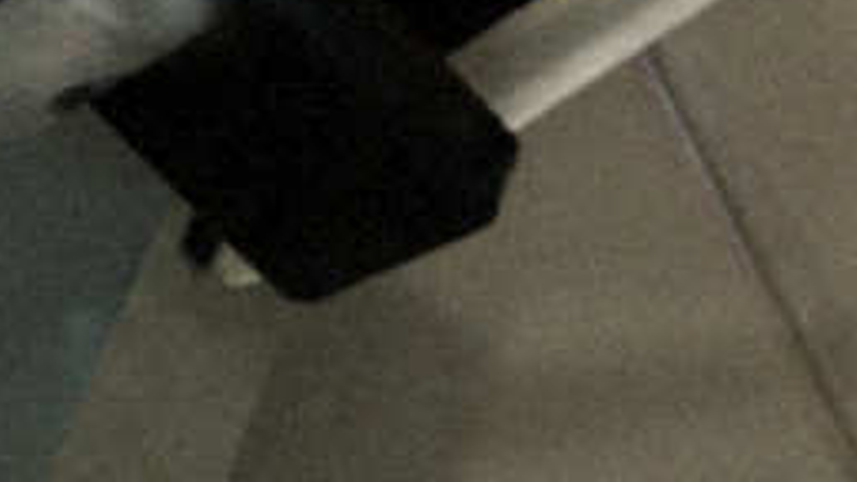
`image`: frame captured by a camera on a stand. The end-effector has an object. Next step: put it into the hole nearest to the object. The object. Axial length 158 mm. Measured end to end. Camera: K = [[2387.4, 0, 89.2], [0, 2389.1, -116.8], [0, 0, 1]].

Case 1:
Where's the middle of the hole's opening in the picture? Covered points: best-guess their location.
(221, 198)
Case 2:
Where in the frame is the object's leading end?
(222, 262)
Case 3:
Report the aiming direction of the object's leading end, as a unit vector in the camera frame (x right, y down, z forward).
[-0.55, 0.50, 0.67]
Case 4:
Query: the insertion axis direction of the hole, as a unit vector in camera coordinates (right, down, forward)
[-0.72, 0.33, 0.61]
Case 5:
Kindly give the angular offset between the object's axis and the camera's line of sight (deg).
45
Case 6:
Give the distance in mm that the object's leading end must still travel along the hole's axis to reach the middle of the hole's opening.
2.7 mm
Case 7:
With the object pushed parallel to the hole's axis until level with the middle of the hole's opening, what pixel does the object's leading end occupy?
(197, 270)
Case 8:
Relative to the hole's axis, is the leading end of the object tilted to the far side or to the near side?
Far side
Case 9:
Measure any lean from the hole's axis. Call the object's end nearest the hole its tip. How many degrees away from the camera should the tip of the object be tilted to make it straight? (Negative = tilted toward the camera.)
-8°
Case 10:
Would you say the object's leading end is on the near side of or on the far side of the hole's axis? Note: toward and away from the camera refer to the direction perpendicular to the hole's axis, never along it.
Near side
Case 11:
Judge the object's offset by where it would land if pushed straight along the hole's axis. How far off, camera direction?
6.3 mm too close to the camera.
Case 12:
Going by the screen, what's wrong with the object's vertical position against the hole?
It's low
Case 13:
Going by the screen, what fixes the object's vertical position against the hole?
Bring it higher
